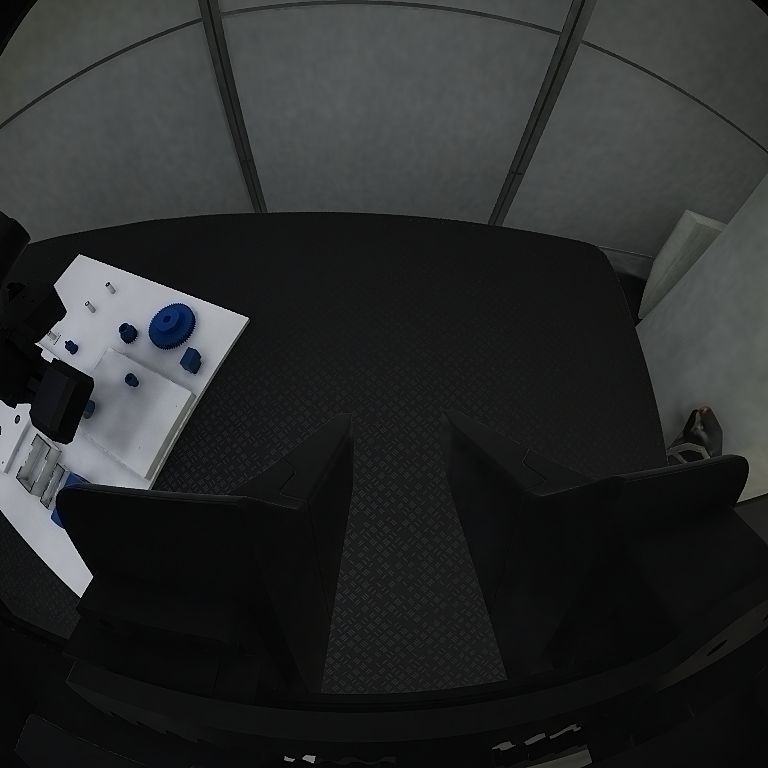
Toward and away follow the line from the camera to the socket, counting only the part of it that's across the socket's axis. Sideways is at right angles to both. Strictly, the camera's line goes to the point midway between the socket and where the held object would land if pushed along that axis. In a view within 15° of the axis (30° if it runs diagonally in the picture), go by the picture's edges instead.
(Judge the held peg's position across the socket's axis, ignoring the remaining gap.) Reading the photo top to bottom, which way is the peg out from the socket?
Toward the top
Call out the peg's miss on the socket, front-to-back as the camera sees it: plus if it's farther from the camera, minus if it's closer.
-3.7 mm
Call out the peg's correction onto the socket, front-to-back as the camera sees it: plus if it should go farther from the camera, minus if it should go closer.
+3.7 mm
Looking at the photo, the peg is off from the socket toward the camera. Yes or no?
Yes
